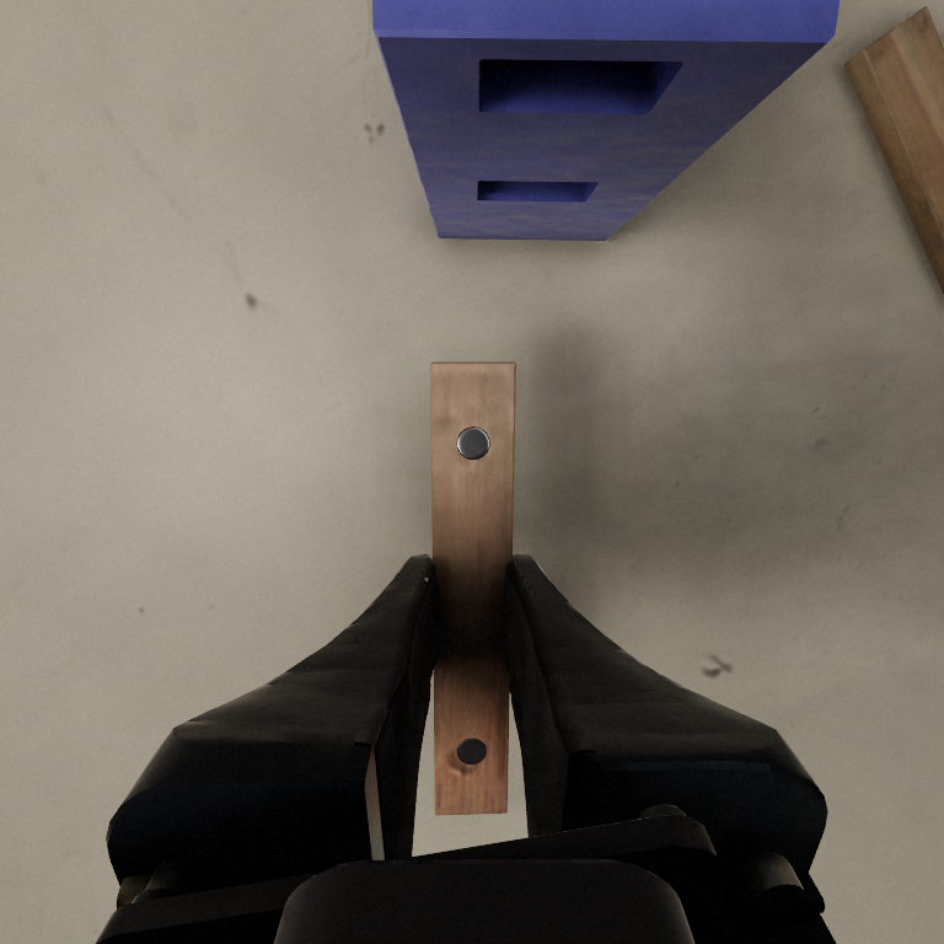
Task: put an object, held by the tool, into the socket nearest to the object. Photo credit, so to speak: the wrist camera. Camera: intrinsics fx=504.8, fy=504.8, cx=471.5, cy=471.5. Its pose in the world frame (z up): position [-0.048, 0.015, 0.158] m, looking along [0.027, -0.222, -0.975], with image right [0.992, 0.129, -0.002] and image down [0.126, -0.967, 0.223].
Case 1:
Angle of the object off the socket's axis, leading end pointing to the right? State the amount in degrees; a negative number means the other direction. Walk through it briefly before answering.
Leading end at (472, 362)
50 mm back along its center line: (473, 583)
If it were straight, that would be at (469, 579)
The difference has a component of 3.9 px to the right
At about 4.27 px/mm, that's 3.9 / 4.27 = 0.9 mm
Its tail end leans asin(0.9 / 50) = 1° that way, so its leading end points to the left
Answer: -1
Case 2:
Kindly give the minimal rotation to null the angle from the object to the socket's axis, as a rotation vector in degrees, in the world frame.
[3, 0, -1]
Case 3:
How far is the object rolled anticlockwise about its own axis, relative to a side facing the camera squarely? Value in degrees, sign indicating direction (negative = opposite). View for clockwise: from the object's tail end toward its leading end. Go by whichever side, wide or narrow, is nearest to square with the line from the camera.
-2
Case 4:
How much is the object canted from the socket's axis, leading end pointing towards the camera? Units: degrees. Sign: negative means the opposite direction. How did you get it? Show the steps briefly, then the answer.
If it were straight, the object would be seen about 91° from end-on
It's seen about 88° from end-on
Its tail end leans 91 - 88 = 3° nearer to the camera, so its leading end points further from the camera
Answer: -3
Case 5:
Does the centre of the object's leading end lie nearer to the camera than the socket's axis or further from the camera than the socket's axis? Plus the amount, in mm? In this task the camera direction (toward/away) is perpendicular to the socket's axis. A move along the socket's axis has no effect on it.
nearer, 3.8 mm
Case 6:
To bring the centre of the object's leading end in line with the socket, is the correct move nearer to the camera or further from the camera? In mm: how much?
further, 3.8 mm
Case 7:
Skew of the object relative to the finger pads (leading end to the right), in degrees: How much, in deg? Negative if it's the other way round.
-1
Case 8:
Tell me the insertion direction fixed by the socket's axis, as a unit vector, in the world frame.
[-0.11, 0.99, 0.00]
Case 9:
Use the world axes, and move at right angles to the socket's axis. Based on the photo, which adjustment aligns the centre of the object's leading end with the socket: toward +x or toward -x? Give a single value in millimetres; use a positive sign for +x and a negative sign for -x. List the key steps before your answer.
Move to the right ≈ 12.0 mm, along [0.99, 0.11, 0.05]
Move further from the camera ≈ 3.8 mm, along [0.05, 0.01, -1.00]
x: 12.0 × 0.99 + 3.8 × 0.05 = 12.1 mm
Answer: 12.1
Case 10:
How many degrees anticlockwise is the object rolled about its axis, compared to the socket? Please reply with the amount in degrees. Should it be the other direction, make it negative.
-2
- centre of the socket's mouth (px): (534, 192)
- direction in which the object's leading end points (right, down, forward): [0.00, -0.98, -0.18]
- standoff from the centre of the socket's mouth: 34.3 mm
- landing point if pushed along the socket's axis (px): (475, 186)
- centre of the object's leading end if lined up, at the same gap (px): (528, 363)
